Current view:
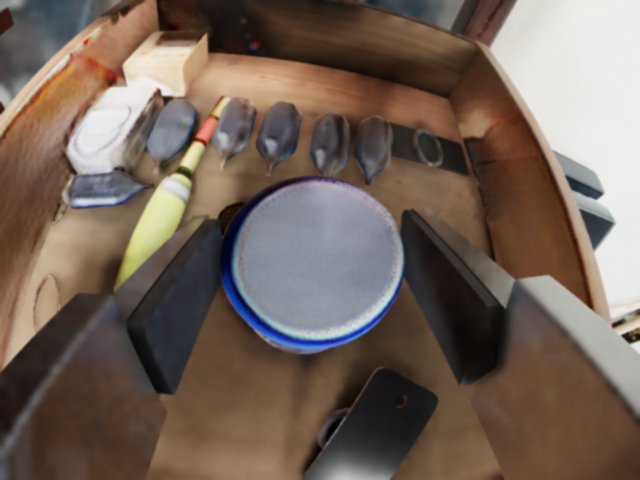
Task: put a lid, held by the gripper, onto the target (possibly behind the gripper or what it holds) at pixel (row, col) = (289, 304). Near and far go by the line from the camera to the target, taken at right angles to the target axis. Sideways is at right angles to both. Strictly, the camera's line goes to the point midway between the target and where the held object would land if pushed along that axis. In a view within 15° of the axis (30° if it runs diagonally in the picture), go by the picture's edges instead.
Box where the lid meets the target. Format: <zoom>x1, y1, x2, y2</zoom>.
<zoom>180, 100, 500, 420</zoom>
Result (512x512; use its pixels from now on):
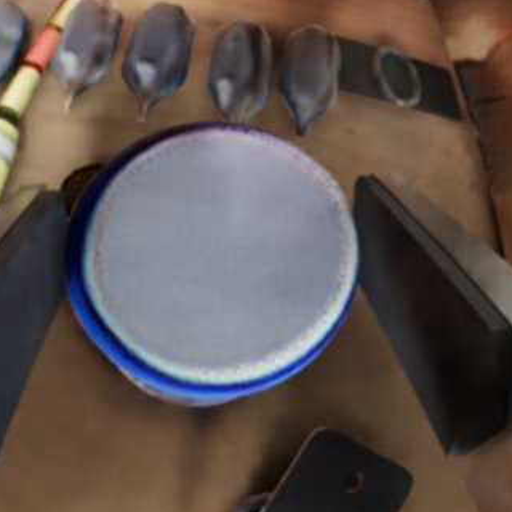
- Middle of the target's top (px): [198, 303]
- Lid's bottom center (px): [211, 254]
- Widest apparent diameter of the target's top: 201 px
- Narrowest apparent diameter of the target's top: 187 px
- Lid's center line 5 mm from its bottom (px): [210, 241]
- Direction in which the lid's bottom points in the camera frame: [-0.01, 0.47, 0.88]
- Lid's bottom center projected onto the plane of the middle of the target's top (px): [187, 314]
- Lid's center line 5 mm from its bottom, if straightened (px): [216, 241]

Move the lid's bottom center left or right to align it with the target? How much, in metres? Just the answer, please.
Right, 0.0013 m

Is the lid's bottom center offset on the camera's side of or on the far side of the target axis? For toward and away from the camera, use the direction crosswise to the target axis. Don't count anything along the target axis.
Camera's side

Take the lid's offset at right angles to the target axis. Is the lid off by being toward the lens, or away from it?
Toward the lens, 3.4 mm.

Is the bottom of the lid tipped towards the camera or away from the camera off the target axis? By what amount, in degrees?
Away, 3.8 degrees

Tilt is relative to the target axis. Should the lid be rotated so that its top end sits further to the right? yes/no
yes

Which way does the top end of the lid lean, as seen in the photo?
Left
